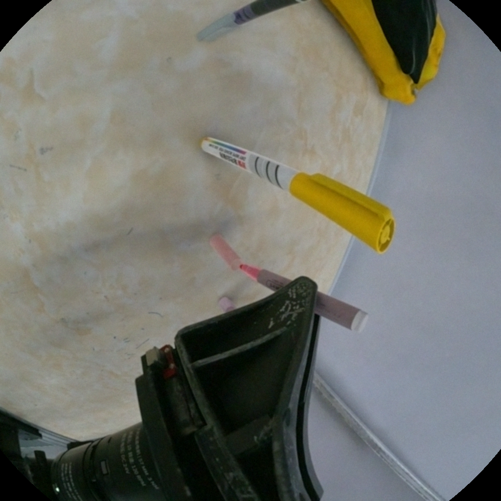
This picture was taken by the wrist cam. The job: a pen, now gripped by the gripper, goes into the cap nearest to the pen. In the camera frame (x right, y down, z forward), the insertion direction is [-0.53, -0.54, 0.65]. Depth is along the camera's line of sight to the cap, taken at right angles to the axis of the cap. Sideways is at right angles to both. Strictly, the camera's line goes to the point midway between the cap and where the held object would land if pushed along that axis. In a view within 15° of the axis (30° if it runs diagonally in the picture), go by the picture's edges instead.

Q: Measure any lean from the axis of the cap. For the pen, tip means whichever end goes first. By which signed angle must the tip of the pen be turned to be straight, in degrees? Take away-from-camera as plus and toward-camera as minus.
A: -11.0°
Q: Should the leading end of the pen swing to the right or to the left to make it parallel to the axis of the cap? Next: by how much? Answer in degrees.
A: 15.0° right
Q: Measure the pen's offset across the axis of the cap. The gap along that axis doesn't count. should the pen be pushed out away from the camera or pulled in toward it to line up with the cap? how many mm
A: pushed out away from the camera, 3.9 mm
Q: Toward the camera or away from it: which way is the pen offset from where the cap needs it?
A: Toward
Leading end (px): [240, 265]
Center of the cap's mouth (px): [236, 264]
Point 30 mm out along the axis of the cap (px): [256, 288]
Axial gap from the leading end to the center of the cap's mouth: 6.1 mm
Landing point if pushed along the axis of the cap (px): [236, 261]
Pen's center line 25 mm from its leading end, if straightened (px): [257, 285]
